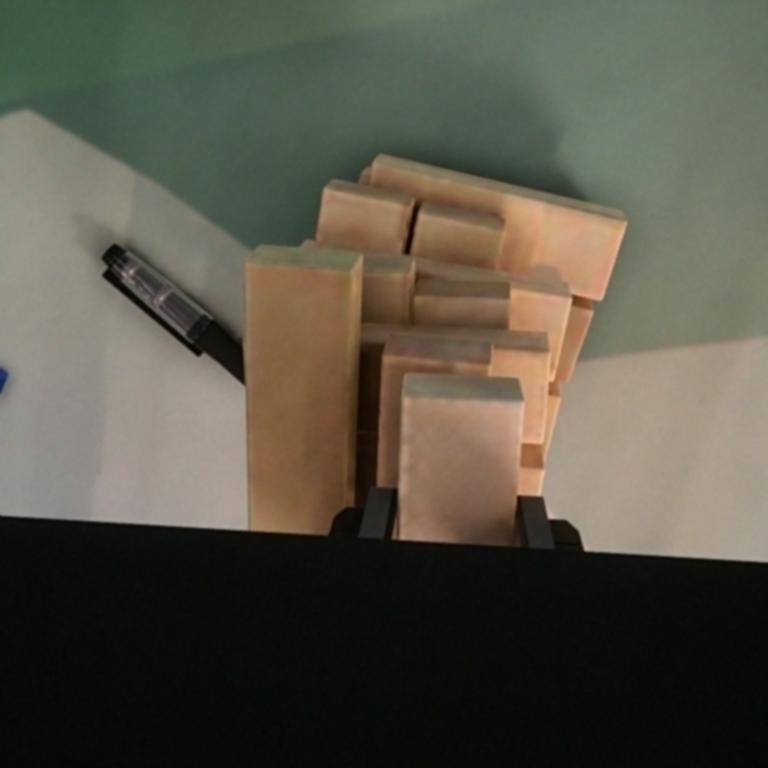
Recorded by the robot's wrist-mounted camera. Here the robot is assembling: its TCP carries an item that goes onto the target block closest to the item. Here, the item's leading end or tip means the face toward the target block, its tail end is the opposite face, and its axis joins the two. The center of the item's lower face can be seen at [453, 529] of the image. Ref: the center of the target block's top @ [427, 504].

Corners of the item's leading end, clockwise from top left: [404, 371], [520, 376], [496, 670], [394, 664]
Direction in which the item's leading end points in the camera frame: [0.07, -0.33, 0.94]
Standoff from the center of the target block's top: 10.3 mm
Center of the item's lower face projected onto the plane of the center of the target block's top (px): [456, 506]
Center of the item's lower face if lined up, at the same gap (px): [423, 527]
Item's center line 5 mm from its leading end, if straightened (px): [451, 541]
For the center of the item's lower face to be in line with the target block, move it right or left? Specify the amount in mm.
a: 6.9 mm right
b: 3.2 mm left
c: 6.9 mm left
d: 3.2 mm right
c
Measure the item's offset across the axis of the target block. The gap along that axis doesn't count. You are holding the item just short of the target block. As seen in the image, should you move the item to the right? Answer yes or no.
No
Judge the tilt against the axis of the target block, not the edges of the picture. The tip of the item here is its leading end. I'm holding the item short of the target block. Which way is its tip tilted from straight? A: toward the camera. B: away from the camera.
B
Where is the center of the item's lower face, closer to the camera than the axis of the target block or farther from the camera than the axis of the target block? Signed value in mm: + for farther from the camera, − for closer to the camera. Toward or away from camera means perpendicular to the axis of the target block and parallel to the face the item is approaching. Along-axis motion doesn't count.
-0.7
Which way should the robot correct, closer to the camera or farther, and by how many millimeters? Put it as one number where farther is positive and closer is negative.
+0.7 mm
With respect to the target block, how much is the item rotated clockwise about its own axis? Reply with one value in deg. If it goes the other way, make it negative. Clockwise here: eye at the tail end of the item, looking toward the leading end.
-0.9
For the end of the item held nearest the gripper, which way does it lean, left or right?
right
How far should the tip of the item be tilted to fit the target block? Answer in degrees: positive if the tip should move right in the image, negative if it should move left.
+3.2°
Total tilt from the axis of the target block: 5.2°
